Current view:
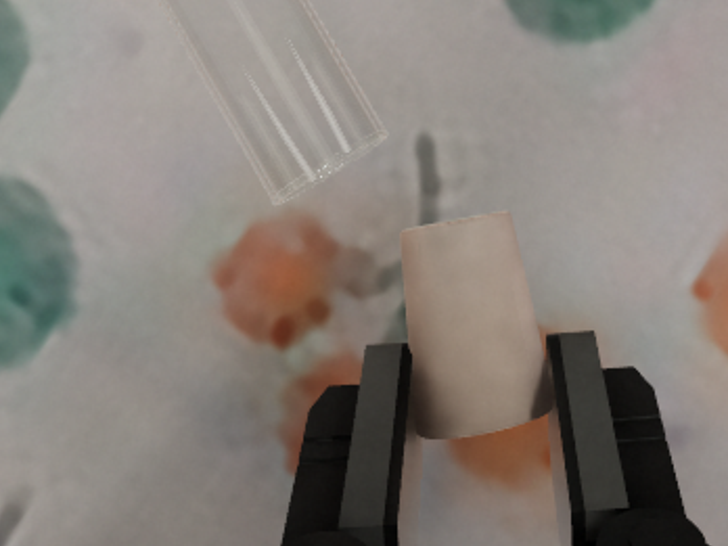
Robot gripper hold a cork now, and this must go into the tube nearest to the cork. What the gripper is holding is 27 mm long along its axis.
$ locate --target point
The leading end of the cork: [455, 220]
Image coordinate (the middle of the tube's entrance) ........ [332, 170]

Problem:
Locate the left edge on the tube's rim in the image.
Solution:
[281, 202]

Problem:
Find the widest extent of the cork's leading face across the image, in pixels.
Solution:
114

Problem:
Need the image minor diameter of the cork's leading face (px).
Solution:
2

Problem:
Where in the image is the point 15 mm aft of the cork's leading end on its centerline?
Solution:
[472, 330]

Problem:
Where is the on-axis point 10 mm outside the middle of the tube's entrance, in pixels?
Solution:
[366, 228]

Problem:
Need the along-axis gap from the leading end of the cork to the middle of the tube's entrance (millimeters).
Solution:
15.7

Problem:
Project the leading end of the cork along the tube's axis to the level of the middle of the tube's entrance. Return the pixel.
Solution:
[398, 124]

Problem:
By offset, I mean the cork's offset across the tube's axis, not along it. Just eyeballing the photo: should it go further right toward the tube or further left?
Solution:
It should go further left.

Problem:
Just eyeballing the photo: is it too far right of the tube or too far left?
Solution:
It's too far right.

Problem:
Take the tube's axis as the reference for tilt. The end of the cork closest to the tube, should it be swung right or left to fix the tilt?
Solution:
It should be swung left.

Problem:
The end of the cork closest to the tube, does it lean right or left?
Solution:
It leans right.

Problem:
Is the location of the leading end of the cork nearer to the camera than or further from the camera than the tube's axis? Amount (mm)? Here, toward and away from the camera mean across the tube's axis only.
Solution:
Hard to tell from this view: probably between 29.0 mm nearer and 8.0 mm nearer. A closer look or another angle would help.
